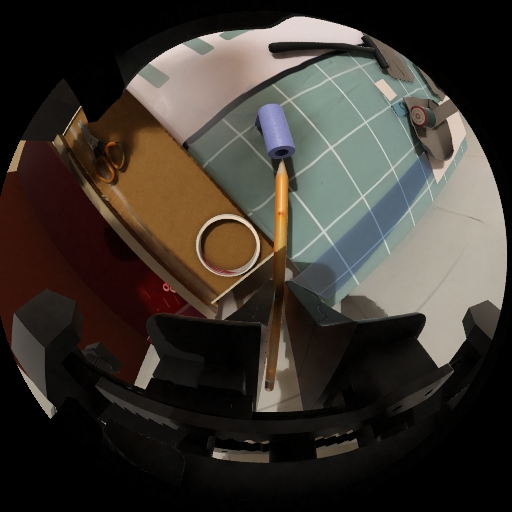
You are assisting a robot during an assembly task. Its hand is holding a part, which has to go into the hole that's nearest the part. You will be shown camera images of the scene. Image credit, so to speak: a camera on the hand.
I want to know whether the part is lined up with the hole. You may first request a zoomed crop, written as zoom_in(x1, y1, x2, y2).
zoom_in(230, 120, 330, 220)
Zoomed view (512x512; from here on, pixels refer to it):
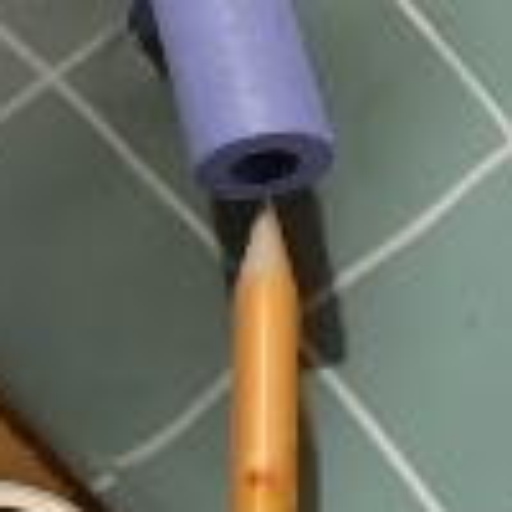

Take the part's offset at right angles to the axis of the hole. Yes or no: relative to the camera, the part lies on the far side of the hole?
Yes

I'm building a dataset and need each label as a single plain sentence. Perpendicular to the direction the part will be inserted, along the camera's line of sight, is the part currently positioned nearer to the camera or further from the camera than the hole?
It is positioned further from the camera.

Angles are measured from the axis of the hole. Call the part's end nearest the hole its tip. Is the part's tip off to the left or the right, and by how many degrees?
The right, 12°

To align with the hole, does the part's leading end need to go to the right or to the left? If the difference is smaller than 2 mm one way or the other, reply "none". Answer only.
none

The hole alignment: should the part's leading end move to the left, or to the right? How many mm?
1 mm right
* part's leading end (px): (266, 191)
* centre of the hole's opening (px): (265, 167)
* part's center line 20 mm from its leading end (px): (265, 339)
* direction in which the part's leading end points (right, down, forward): [0.04, -1.00, -0.09]
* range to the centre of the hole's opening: 11.8 cm
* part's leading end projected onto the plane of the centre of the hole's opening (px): (263, 180)
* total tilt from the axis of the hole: 12 degrees
